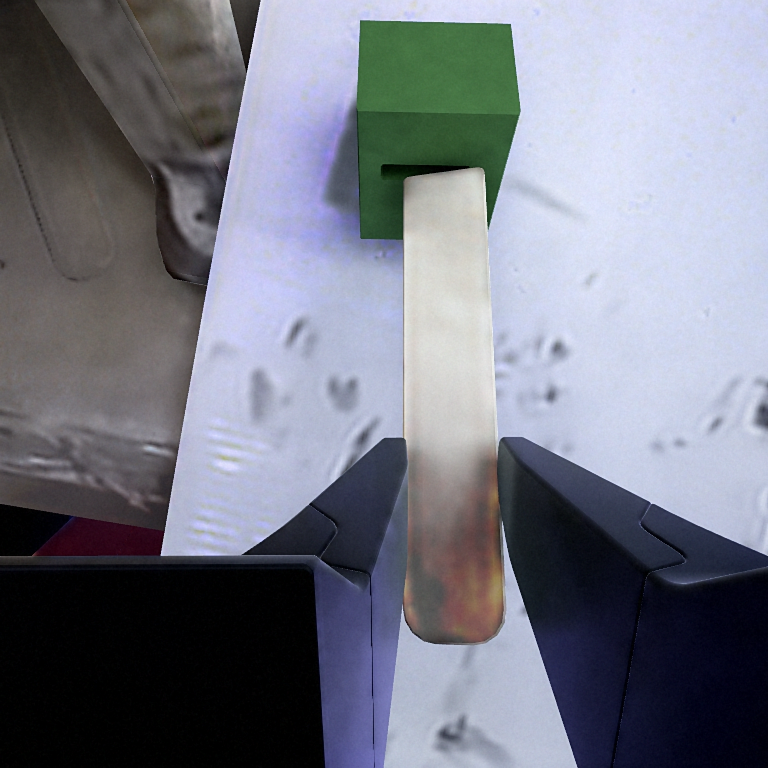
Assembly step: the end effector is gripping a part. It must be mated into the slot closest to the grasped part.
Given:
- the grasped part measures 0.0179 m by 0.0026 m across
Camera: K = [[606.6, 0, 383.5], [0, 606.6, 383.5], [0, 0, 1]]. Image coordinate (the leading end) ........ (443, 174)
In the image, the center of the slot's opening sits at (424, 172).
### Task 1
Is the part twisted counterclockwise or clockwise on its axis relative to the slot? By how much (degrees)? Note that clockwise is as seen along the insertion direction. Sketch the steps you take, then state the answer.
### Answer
Across its leading end, its midline runs from (403, 179) to (484, 168)
Matched to the slot, that would run from (403, 173) to (483, 175)
So it's rolled about 14° counterclockwise
Final answer: Counterclockwise, 14 degrees
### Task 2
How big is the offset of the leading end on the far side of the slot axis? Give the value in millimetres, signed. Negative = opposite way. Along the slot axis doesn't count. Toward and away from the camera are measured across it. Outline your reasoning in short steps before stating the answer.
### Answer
Leading end at (443, 174), slot at (424, 172)
Gap along the axis ≈ 2.7 mm
Pushed straight in, it lands at (443, 165)
Its miss has a component of 6.6 px towards the camera
Scale that way ≈ 3.24 px/mm
Offset = 6.6 / 3.24 = 2.0 mm
Final answer: -2.0
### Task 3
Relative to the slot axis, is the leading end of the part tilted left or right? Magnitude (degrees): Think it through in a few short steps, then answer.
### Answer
Leading end at (443, 174)
50 mm back along its center line: (449, 388)
If it were straight, that would be at (451, 379)
The difference has a component of 2.3 px left
At about 5.25 px/mm, that's 2.3 / 5.25 = 0.4 mm
Its tail end leans asin(0.4 / 50) = 0° that way
Final answer: 0 degrees
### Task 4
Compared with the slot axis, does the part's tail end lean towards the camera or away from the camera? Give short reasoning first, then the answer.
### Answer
If it were straight, the part would be seen about 47° from end-on
It's seen about 52° from end-on
Its tail end leans 52 - 47 = 5° away from the camera, so its leading end points towards the camera
Final answer: Away
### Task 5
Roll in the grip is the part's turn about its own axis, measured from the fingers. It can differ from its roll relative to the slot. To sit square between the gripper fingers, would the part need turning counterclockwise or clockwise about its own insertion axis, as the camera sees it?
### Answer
Clockwise
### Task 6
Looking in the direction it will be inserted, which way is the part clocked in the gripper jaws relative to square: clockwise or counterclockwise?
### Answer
Counterclockwise
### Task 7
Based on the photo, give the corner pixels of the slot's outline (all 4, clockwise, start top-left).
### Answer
(380, 164), (470, 165), (467, 181), (380, 179)
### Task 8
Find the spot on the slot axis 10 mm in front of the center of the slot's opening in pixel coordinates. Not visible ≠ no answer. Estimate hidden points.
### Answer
(425, 207)
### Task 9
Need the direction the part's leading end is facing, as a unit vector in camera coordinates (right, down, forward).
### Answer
[0.01, -0.95, 0.32]
